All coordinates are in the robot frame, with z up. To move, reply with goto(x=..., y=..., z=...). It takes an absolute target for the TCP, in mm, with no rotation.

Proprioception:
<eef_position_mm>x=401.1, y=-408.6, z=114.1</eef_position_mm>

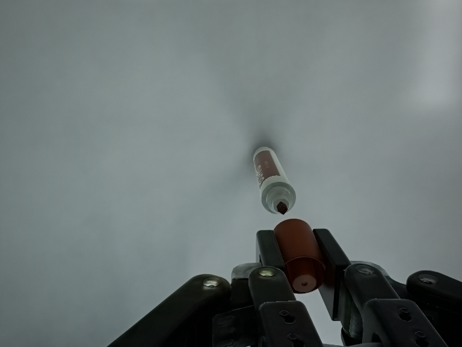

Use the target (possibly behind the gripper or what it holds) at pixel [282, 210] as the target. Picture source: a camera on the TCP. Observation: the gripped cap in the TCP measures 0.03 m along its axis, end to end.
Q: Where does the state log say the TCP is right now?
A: x=401.1, y=-408.6, z=114.1
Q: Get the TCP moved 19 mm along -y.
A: goto(x=401.1, y=-427.6, z=114.1)
